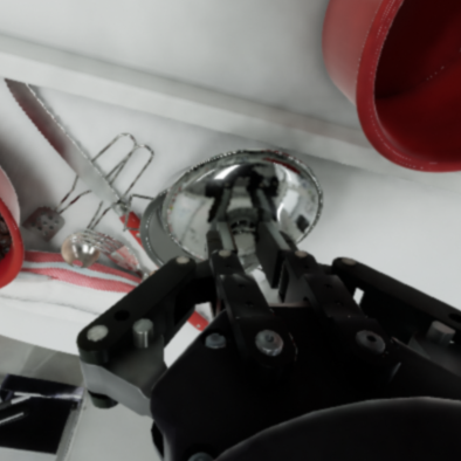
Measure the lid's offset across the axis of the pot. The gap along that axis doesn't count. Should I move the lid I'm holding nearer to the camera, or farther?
I should move it farther.
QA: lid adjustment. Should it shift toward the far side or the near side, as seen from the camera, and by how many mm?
Far side, 33.3 mm
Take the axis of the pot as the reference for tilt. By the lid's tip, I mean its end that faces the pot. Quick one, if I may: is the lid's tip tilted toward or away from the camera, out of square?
Toward
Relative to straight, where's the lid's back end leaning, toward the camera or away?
It's leaning away from the camera.
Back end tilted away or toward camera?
away
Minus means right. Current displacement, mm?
-22.7 mm
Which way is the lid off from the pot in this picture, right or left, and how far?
Right, 22.7 mm
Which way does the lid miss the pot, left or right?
right
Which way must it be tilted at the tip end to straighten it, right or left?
right
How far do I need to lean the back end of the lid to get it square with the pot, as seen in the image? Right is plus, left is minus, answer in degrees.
-2.6°
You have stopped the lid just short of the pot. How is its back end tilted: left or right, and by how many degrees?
Right, 2.6°
